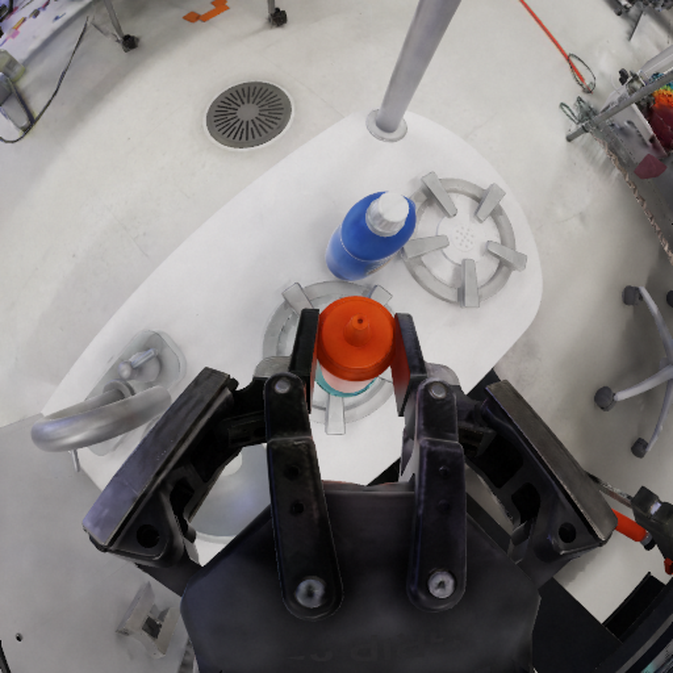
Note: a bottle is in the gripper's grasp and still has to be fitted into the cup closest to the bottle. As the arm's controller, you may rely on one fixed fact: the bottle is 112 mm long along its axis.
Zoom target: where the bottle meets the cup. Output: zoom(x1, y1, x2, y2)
zoom(220, 280, 460, 520)
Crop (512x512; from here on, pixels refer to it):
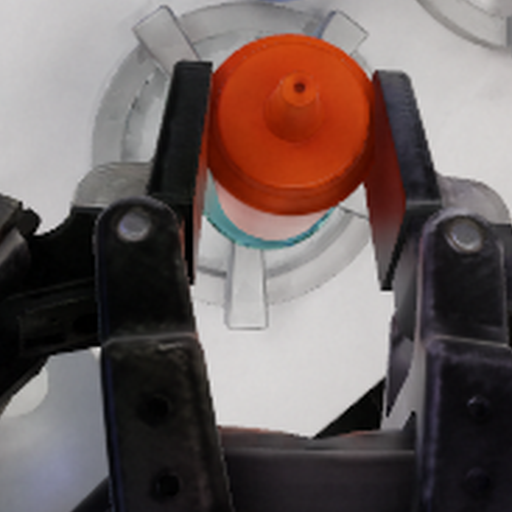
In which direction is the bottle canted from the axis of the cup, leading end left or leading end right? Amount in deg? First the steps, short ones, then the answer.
Leading end at [273, 182]
50 mm back along its center line: [281, 154]
If it were straight, that would be at [300, 209]
The difference has a component of 18.1 px left
At about 4.2 px/mm, that's 18.1 / 4.2 = 4.3 mm
Its rear end leans asin(4.3 / 50) = 5° that way, so its leading end points right
Answer: right, 5 degrees
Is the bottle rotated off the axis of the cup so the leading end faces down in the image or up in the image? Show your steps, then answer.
Leading end at [273, 182]
50 mm back along its center line: [281, 154]
If it were straight, that would be at [300, 209]
The difference has a component of 54.4 px up in the image
At about 4.21 px/mm, that's 54.4 / 4.21 = 12.9 mm
Its rear end leans asin(12.9 / 50) = 15° that way, so its leading end points down in the image
Answer: down
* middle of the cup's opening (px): [269, 177]
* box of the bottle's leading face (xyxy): [216, 126, 330, 240]
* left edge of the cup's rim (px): [196, 177]
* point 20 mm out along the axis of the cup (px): [277, 185]
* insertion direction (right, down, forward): [-0.09, -0.04, 0.99]
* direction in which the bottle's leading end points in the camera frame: [0.00, 0.22, 0.98]
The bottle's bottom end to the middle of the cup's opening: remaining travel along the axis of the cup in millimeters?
Unclear from nearly end-on: roughly 0 to 24 mm. A side view would help.
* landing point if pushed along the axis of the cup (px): [268, 177]
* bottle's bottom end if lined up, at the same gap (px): [274, 182]
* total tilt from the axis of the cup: 16 degrees
